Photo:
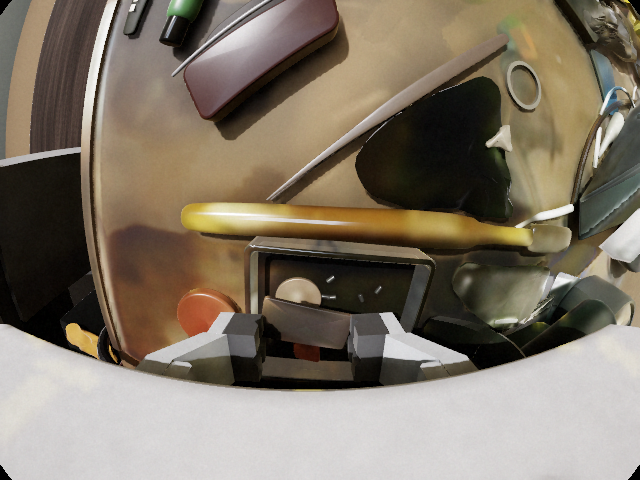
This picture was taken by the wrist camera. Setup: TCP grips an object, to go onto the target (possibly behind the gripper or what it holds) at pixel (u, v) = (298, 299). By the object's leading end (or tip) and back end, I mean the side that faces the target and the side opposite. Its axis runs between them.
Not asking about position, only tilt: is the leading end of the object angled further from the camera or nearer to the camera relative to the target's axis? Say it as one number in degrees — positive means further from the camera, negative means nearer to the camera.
3
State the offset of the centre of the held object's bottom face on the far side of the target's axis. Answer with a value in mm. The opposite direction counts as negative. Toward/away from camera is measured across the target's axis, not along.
-6
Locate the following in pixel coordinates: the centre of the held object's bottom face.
[306, 323]
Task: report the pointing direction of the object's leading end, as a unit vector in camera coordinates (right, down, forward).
[-0.04, -0.28, 0.96]
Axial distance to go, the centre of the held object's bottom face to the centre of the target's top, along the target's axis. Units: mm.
24 mm
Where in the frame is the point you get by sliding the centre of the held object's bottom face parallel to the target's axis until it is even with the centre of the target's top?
[307, 288]
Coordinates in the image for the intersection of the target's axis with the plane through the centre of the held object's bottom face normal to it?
[295, 335]
